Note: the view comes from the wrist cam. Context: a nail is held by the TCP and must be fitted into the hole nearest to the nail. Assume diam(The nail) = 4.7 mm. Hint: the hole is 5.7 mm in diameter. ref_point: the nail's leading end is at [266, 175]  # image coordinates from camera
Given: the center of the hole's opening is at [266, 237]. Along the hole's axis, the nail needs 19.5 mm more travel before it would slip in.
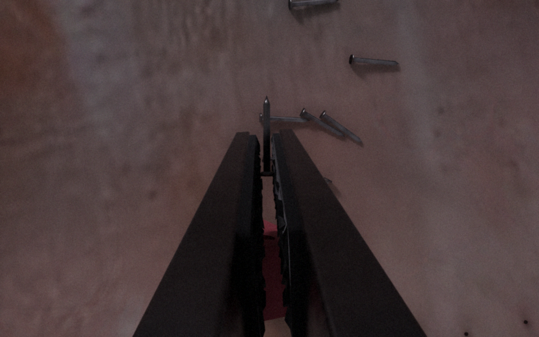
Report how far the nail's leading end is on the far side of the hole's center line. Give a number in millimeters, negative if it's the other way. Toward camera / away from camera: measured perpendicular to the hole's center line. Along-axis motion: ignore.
-3

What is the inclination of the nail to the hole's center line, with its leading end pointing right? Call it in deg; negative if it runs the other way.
8

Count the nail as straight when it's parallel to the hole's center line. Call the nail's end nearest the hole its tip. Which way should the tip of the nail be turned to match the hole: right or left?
Left

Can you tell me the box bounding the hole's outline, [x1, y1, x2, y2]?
[257, 234, 275, 239]

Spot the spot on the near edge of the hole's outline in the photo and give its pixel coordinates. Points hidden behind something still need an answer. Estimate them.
[266, 239]

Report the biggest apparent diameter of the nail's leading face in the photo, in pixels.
15 px

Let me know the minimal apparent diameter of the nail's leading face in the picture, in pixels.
2 px

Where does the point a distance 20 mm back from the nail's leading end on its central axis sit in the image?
[266, 109]

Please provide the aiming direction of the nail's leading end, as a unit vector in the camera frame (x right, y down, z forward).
[0.00, 1.00, 0.09]

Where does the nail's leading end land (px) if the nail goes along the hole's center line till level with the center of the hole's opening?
[258, 238]

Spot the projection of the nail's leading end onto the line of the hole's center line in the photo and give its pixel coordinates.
[274, 176]
